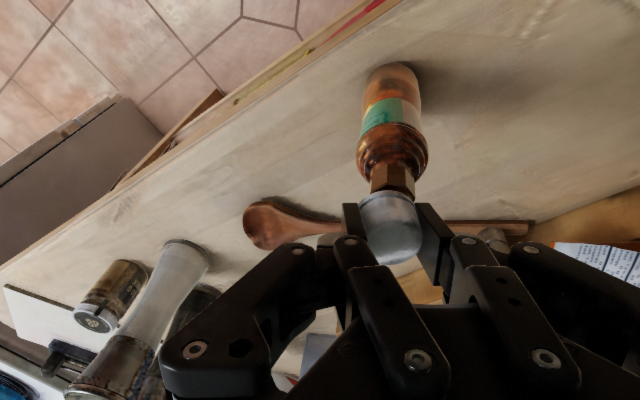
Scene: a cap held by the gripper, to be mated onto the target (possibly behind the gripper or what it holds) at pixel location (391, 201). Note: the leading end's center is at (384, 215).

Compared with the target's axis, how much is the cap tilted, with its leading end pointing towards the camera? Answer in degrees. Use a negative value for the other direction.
-2
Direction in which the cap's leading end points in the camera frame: [-0.01, -0.59, 0.81]
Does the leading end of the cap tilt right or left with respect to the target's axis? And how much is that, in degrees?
10° left
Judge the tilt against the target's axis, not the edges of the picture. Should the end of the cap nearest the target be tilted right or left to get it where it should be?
right
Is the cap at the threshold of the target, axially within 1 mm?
No
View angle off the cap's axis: 40°
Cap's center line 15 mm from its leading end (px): (389, 236)
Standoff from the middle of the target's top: 15.4 mm
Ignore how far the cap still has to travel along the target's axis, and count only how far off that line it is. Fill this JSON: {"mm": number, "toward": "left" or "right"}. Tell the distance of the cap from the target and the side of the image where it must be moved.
{"mm": 3.2, "toward": "right"}
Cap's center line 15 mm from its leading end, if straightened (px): (383, 237)
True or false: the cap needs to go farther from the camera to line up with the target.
True
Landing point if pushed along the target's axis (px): (384, 195)
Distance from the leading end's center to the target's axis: 4.8 mm
